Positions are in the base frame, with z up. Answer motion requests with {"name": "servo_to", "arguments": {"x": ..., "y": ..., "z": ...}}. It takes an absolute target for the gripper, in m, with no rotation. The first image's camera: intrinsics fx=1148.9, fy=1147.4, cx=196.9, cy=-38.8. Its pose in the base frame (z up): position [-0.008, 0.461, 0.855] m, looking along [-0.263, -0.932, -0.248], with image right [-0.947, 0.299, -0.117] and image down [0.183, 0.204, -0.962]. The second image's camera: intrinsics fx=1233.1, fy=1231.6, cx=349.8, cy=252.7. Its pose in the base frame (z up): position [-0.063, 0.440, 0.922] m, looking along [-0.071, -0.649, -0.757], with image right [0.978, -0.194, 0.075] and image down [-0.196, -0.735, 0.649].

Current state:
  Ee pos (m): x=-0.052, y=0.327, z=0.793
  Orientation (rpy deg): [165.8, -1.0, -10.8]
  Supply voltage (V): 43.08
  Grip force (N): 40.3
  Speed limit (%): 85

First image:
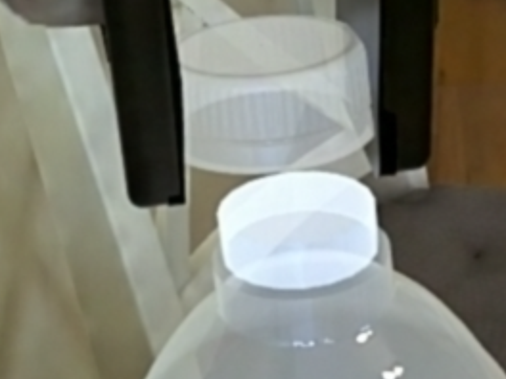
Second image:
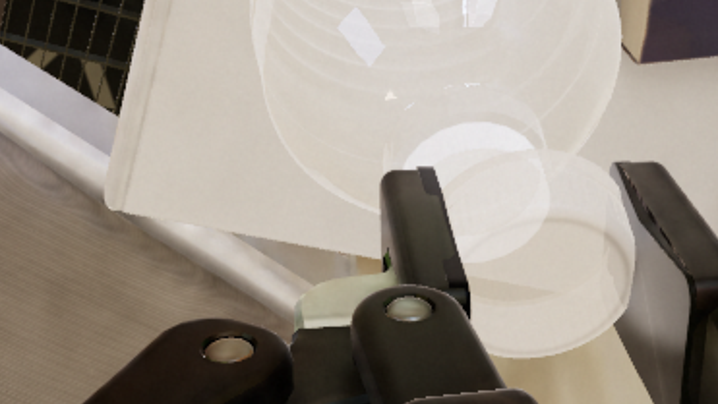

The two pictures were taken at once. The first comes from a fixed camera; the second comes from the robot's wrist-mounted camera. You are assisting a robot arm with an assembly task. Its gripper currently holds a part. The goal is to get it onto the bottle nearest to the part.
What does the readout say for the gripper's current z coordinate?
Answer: 0.793
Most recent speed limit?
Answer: 85%
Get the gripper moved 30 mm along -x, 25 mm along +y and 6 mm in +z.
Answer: {"name": "servo_to", "arguments": {"x": -0.082, "y": 0.352, "z": 0.799}}
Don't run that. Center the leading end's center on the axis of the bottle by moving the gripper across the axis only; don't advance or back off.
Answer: {"name": "servo_to", "arguments": {"x": -0.057, "y": 0.320, "z": 0.793}}
